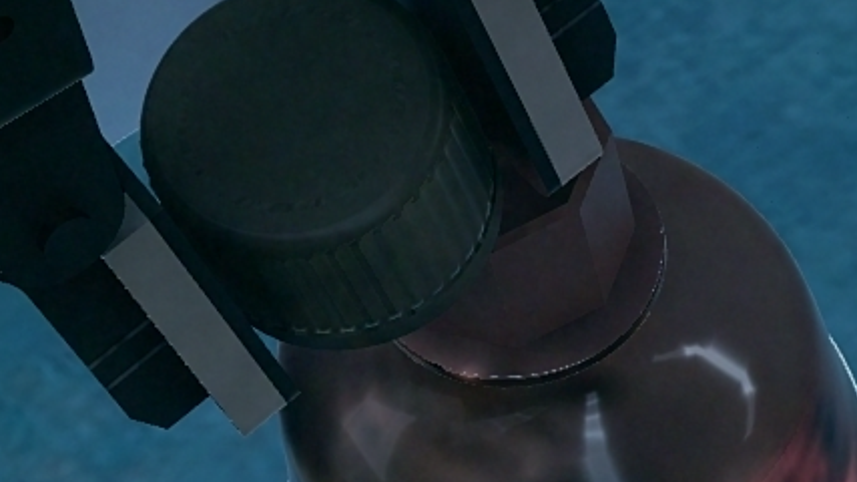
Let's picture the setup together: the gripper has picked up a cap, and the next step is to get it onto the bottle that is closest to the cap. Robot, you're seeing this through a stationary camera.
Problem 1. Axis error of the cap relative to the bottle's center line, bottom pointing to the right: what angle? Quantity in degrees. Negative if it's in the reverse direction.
5
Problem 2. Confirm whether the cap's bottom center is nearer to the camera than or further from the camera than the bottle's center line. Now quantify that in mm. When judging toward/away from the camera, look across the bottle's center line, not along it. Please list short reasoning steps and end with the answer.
Bottom at x=348, y=207, bottle at x=482, y=148
Gap along the axis ≈ 4.4 mm
Pushed straight on, it lands at x=358, y=234
Its miss has a component of 40.4 px nearer to the camera
Scale that way ≈ 8.23 px/mm
Offset = 40.4 / 8.23 = 4.9 mm
Final answer: Nearer, 4.9 mm
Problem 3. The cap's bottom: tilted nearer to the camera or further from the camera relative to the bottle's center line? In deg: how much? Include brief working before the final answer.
If it were straight, the cap would be seen about 38° from end-on
It's seen about 32° from end-on
Its rear end leans 38 - 32 = 6° nearer to the camera, so its bottom points further from the camera
Final answer: Further, 6°
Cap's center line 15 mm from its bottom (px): x=305, y=133
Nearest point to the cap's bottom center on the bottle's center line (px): x=474, y=121
